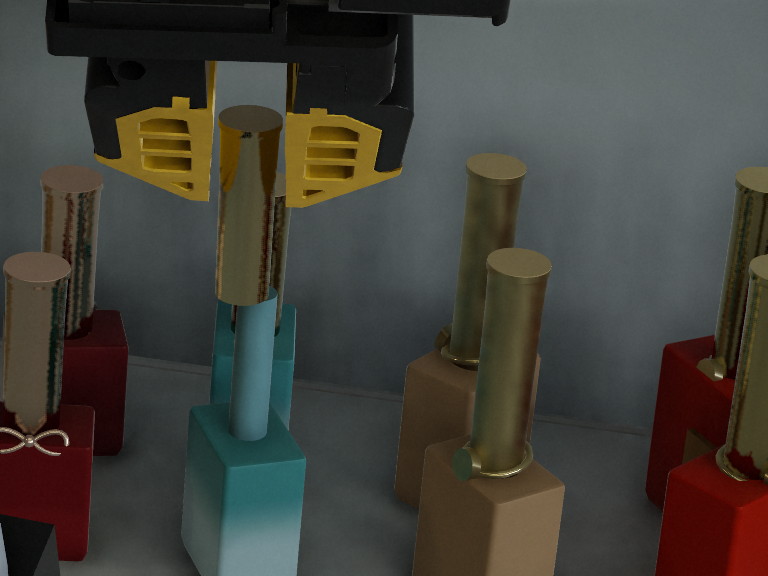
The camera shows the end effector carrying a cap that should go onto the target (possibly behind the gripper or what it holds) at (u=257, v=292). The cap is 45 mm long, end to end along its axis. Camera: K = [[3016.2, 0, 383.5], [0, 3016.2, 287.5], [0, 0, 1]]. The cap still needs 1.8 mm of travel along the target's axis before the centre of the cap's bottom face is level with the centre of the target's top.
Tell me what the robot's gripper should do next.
Shift the cap 3.7 mm to the right and 4.8 mm away from the viewer. Then guide it straight on.
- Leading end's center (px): [241, 293]
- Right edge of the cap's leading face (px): [268, 294]
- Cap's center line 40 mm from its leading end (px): [249, 137]
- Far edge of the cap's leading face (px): [242, 281]
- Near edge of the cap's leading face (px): [240, 305]
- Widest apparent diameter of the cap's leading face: 54 px
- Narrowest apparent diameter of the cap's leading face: 25 px
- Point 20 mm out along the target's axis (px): [263, 215]
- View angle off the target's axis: 63 deg
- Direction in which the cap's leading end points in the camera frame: [-0.07, 0.89, 0.46]
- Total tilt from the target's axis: 1 deg
